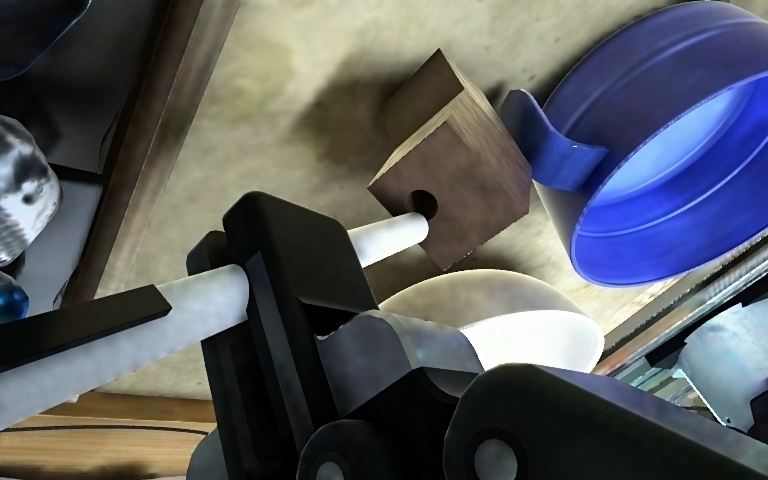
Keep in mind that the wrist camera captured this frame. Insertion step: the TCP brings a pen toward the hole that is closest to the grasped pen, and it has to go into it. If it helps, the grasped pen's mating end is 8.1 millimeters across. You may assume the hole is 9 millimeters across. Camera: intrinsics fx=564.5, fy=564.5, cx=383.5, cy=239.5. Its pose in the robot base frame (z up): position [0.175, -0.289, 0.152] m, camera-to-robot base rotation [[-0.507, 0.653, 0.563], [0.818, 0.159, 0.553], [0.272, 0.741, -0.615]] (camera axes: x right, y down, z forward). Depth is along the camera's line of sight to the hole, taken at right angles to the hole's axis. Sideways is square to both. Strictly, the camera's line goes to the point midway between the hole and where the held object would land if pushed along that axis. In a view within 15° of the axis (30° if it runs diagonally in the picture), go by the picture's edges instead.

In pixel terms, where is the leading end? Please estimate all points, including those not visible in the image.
(415, 227)

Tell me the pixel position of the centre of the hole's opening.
(421, 205)

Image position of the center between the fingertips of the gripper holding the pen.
(267, 236)

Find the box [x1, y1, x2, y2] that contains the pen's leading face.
[400, 211, 430, 242]

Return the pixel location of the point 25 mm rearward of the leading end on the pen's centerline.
(378, 240)

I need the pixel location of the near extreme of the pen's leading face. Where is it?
(422, 214)

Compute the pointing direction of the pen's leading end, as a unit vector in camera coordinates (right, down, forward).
[0.38, -0.14, 0.91]

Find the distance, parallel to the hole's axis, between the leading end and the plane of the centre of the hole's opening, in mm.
4 mm

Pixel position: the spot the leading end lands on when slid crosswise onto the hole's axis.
(418, 211)

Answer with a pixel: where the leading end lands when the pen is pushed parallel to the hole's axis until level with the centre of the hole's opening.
(418, 221)

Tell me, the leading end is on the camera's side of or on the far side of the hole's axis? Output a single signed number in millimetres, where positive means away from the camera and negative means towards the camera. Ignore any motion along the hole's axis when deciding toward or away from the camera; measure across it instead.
4

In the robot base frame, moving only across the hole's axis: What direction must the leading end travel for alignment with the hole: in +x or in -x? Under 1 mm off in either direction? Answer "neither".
-x

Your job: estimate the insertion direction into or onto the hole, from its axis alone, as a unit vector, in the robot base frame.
[0.07, 0.61, -0.79]

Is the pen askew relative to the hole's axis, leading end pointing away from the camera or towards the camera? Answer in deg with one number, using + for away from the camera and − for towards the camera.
13

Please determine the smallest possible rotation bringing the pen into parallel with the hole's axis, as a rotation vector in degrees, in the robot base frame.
[-17, 8, 5]

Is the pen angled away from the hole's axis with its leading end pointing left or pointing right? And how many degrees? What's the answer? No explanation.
14° right

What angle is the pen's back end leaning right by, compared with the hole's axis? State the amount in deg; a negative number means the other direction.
-14
